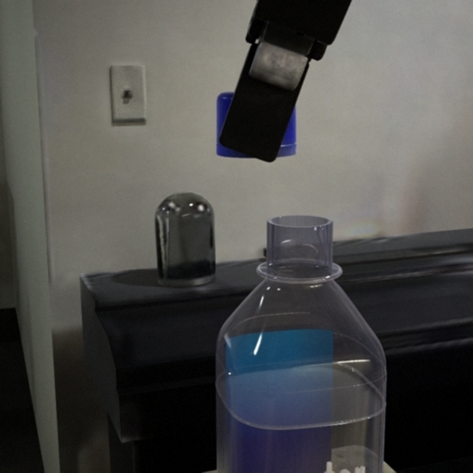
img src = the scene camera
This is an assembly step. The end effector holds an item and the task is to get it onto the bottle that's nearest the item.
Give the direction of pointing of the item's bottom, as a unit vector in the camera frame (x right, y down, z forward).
[0.01, 0.98, 0.20]
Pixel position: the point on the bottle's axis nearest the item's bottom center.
[300, 155]
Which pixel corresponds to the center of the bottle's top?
[299, 221]
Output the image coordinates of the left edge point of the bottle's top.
[266, 220]
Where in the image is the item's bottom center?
[256, 154]
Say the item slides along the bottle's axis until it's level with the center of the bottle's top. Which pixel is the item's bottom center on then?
[256, 217]
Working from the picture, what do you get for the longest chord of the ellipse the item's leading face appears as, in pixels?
80 px
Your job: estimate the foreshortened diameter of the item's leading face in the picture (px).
8 px
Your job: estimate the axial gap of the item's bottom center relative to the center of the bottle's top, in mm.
24.8 mm
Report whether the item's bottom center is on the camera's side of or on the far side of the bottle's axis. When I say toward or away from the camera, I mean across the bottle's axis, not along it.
Far side
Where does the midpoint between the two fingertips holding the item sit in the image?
[245, 149]
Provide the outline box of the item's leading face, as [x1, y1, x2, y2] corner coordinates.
[216, 150, 296, 158]
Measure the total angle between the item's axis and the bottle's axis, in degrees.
1°
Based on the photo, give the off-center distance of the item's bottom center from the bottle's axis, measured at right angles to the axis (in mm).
17.8 mm
